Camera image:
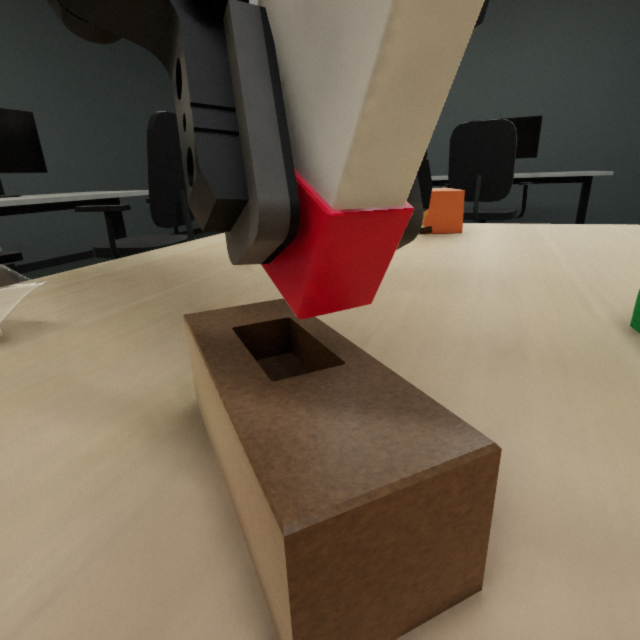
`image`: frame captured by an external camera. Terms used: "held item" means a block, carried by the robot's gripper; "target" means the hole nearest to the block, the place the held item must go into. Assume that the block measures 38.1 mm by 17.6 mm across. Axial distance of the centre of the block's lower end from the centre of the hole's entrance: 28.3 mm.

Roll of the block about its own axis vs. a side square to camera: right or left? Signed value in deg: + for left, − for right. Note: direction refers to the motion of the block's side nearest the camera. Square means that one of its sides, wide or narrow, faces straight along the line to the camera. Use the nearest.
-35.5

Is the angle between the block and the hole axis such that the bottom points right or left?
Left

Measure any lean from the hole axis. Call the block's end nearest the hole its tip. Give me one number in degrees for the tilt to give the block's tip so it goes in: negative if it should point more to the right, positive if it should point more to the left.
-13.9°

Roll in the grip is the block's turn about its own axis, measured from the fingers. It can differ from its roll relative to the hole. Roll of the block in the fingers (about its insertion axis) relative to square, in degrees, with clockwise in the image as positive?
-9.0°

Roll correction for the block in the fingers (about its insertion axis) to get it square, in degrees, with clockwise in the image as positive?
9.0°

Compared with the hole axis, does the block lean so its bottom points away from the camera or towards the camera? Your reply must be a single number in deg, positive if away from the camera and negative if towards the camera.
24.8

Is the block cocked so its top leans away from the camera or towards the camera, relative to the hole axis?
Towards

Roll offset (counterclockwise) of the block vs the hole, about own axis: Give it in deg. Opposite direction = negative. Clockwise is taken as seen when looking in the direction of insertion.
8.1

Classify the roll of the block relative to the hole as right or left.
Right

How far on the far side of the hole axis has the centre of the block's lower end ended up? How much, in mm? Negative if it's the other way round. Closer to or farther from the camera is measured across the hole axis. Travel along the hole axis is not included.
-17

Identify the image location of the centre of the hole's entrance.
[282, 343]

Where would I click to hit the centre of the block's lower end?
[292, 253]

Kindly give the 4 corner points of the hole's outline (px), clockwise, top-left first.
[231, 327], [289, 317], [346, 363], [271, 382]

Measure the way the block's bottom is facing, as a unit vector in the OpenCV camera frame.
[-0.25, 0.71, 0.66]

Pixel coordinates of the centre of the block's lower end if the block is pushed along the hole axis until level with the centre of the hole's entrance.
[299, 370]

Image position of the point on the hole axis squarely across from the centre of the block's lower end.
[274, 241]

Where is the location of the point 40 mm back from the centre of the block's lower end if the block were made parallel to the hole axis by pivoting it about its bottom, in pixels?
[280, 35]

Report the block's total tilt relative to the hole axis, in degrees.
28.2°
